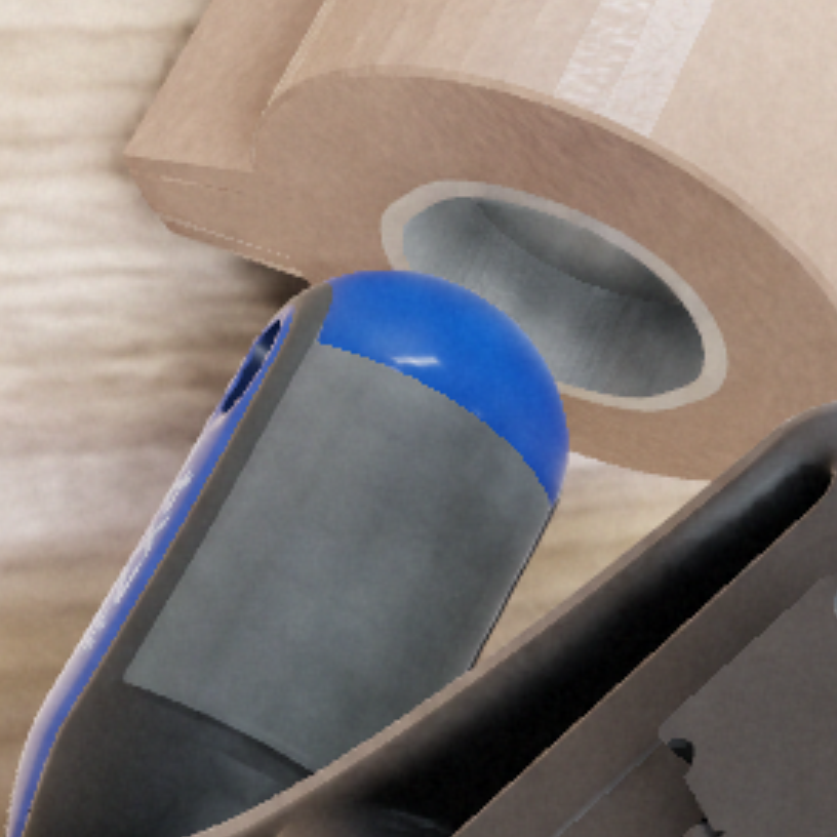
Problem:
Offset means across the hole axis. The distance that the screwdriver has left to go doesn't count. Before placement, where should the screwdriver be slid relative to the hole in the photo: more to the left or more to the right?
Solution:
It should be slid more to the right.

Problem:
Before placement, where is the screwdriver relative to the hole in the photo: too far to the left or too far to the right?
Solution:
It's too far to the left.

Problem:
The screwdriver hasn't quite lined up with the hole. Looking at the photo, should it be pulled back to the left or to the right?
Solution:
It should be pulled back to the right.

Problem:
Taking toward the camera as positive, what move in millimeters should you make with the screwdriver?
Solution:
-6 mm

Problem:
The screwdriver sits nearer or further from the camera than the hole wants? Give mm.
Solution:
Nearer, 6 mm.

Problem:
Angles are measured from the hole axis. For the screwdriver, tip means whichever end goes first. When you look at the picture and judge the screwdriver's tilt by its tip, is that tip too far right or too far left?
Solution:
The tip is too far right.

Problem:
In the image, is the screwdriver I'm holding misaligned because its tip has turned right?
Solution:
Yes

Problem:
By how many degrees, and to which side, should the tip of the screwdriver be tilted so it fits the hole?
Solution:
2° to the left
